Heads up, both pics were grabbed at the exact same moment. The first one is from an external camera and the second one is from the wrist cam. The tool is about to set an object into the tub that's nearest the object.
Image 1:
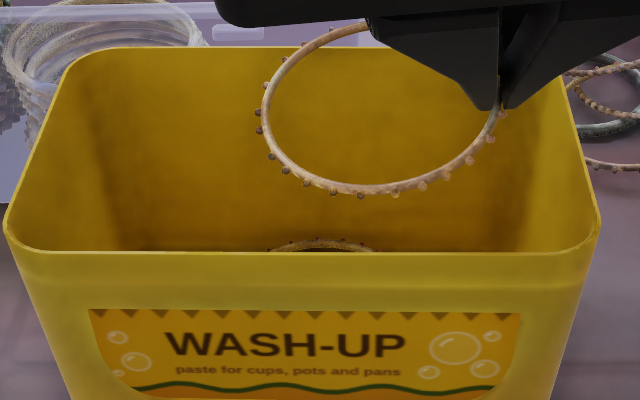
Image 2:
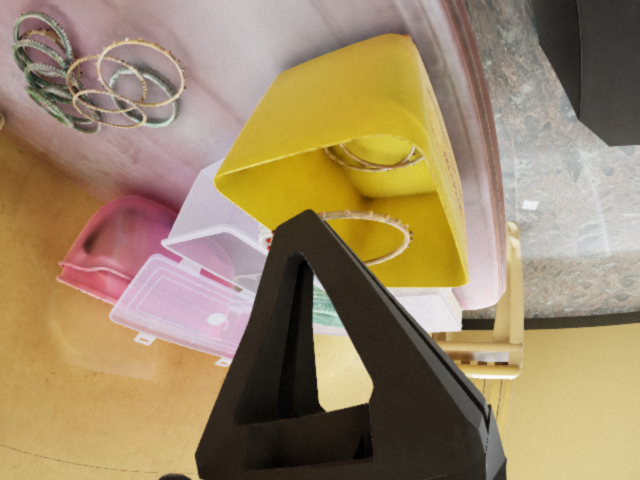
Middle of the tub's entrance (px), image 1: (303, 138)
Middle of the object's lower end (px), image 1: (379, 104)
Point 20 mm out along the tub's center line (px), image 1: (300, 64)
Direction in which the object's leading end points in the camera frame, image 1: [0.16, 0.63, 0.76]
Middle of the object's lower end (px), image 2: (340, 243)
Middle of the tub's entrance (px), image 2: (365, 243)
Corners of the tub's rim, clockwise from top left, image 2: (204, 180), (413, 127), (468, 286), (346, 285)
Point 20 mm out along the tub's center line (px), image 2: (358, 286)
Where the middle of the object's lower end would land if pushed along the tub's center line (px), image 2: (343, 225)
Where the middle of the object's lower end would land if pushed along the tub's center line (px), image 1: (379, 132)

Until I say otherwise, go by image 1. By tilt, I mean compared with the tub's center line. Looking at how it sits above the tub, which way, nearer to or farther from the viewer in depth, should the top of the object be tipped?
Away from the viewer

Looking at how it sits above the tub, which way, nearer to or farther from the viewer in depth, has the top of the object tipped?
Toward the viewer

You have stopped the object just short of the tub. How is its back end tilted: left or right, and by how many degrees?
Left, 7°

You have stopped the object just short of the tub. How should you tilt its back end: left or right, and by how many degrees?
Right, 7°

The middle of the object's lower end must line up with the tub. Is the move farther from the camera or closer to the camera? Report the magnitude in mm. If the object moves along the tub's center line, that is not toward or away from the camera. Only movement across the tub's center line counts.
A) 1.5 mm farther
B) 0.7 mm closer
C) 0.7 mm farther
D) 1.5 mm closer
D

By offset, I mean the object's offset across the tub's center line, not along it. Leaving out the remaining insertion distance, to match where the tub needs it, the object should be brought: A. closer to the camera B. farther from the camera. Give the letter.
A
